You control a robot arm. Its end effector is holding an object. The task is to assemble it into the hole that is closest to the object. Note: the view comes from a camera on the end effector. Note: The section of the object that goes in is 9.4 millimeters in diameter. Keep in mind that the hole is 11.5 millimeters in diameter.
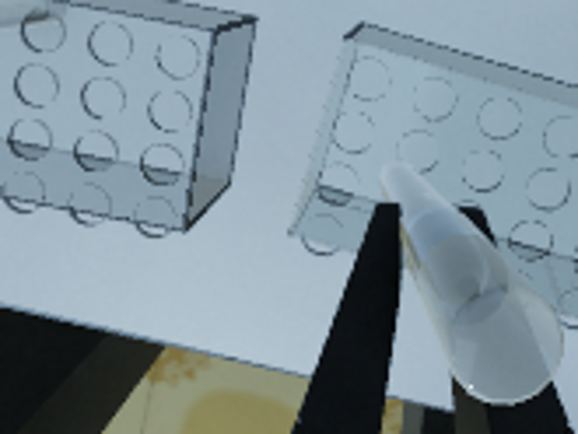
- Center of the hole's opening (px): (418,152)
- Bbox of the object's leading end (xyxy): [379, 160, 416, 198]
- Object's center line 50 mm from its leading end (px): (415,206)
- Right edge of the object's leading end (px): (416,179)
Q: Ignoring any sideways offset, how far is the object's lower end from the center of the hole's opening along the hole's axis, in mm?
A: Can't tell exactly when looking along the axis: probably 11 to 33 mm. A look from the side would settle it.
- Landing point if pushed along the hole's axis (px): (402,159)
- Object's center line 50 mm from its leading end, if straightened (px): (378,255)
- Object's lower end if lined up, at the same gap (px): (414,170)
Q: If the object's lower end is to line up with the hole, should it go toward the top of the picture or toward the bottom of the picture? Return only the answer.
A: Up
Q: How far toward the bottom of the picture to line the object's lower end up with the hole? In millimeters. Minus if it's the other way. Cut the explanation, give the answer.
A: -2.2
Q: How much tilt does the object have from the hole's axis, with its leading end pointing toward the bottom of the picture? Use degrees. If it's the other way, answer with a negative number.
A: 10
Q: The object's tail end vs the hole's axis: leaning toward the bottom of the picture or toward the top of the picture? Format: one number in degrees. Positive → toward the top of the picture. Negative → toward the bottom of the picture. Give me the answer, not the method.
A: 10
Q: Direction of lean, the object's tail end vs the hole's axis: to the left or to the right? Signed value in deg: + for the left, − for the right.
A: -8
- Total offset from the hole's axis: 4.8 mm
